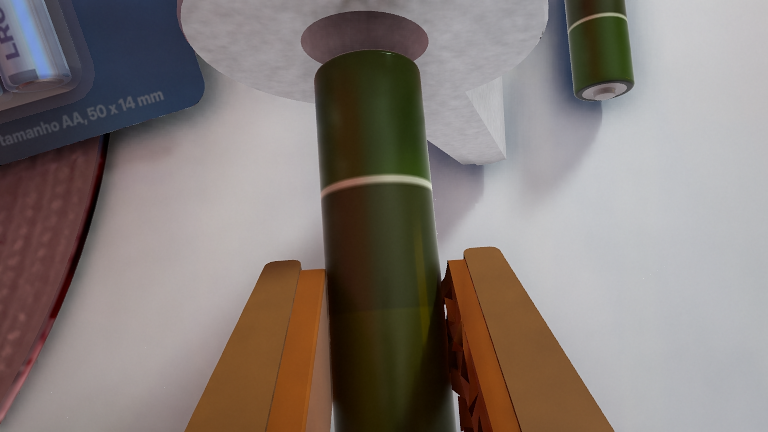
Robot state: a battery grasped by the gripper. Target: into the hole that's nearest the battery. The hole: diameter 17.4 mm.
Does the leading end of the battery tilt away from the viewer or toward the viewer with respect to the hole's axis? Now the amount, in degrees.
3° away

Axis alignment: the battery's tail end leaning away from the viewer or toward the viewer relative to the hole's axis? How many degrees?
3° toward

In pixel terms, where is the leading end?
(366, 64)

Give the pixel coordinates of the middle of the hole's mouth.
(364, 44)

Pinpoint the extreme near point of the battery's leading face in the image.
(365, 38)

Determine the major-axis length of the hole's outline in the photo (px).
128

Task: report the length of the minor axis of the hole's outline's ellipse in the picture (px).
61

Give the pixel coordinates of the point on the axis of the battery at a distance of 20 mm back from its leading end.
(377, 208)

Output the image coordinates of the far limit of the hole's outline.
(365, 71)

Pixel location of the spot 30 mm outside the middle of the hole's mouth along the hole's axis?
(366, 264)

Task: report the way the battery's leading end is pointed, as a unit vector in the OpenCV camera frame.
[-0.08, -0.97, 0.22]

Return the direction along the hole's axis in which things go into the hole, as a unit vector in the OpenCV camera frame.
[-0.01, -0.99, 0.16]

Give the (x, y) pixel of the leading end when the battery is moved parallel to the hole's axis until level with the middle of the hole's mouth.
(365, 42)
